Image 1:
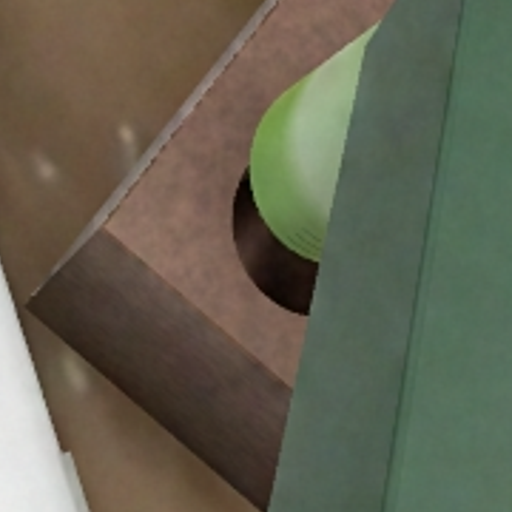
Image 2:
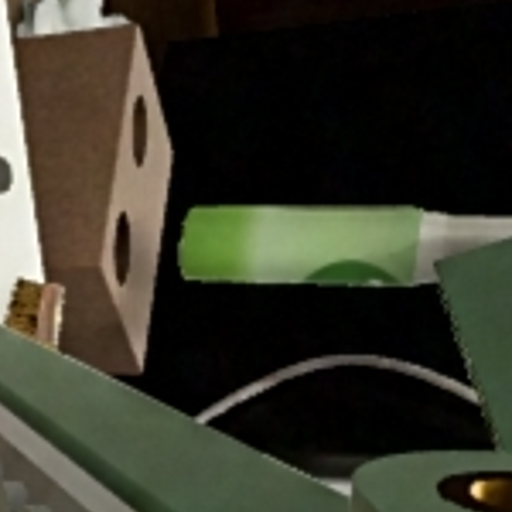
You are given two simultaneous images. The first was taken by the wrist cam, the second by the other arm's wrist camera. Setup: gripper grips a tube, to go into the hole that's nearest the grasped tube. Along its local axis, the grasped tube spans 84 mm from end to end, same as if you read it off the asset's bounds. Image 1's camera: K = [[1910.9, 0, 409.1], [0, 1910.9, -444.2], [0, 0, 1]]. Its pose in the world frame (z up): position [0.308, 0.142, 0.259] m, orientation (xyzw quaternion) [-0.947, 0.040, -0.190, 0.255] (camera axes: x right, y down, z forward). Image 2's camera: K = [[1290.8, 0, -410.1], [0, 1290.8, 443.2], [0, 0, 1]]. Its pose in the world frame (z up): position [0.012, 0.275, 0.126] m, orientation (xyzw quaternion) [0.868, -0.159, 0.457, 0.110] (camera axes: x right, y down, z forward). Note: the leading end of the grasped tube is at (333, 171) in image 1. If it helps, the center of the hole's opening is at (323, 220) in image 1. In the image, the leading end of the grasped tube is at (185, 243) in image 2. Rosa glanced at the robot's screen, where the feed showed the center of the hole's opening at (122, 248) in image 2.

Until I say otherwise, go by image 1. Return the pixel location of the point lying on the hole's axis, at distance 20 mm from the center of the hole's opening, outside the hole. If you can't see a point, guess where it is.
(381, 178)
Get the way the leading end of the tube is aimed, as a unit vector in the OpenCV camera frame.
[-0.33, 0.44, 0.83]
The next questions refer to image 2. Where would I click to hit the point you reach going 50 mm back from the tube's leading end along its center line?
(405, 248)
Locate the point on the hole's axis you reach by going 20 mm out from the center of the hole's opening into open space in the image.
(201, 245)
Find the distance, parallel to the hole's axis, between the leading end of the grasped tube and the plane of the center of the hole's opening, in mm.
16.9 mm
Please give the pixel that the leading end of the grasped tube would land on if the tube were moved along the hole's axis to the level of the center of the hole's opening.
(119, 245)
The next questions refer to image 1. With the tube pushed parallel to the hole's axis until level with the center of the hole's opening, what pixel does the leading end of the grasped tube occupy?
(287, 207)
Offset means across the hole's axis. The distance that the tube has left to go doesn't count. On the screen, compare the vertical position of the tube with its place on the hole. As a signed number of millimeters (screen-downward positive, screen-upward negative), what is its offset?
-1.1 mm
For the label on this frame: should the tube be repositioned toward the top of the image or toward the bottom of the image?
Bottom
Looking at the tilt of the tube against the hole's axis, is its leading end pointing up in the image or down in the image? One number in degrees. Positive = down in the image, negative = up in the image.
-4
